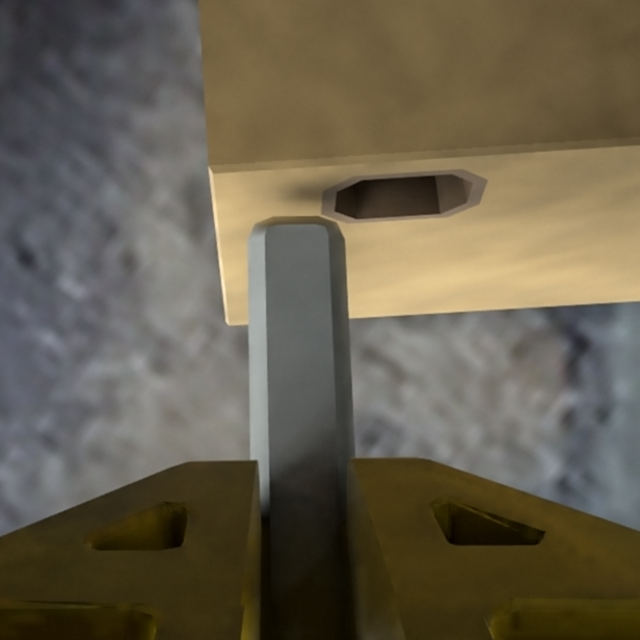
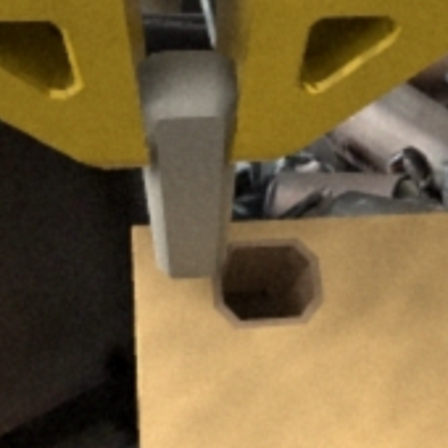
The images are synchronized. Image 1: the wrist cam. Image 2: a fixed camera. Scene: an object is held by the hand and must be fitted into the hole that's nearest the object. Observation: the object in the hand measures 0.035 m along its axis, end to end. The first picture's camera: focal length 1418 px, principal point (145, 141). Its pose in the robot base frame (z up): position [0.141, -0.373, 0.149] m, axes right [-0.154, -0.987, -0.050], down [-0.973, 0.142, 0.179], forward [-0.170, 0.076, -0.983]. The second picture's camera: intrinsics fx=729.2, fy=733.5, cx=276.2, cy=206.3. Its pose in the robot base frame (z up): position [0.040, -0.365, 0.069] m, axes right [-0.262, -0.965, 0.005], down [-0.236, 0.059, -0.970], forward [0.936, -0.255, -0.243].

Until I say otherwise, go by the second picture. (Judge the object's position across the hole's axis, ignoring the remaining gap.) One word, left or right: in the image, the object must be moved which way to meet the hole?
right

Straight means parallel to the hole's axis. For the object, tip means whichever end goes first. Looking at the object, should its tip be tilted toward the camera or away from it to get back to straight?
away
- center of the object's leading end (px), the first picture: (295, 223)
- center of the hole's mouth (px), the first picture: (402, 197)
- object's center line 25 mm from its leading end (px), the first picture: (305, 561)
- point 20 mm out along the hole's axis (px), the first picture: (433, 456)
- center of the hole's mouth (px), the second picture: (267, 282)
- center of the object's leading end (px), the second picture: (191, 259)
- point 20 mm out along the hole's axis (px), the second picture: (301, 223)
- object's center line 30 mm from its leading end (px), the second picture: (188, 112)
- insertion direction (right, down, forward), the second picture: [-0.16, 0.35, 0.92]
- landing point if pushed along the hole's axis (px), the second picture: (190, 265)
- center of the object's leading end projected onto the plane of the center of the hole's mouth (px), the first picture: (292, 193)

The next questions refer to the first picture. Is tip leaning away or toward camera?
away
